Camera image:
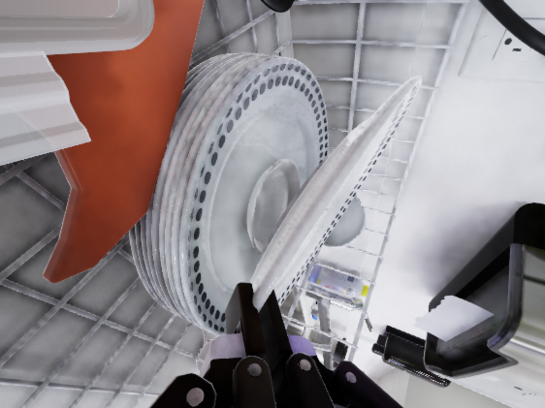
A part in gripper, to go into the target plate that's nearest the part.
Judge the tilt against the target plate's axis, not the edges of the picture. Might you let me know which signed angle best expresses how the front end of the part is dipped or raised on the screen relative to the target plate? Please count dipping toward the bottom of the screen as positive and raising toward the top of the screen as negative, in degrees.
-17°

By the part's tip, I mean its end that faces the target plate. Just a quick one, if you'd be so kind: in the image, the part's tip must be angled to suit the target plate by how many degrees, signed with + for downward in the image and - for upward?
+17°

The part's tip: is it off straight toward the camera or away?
Toward, by 9°.

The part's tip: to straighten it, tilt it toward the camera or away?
Away, by 9°.

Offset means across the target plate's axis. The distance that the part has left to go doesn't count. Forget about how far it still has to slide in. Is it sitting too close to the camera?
Yes

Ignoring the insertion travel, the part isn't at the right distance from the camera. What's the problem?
It's too close to the camera.

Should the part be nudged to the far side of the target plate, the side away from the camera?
Yes
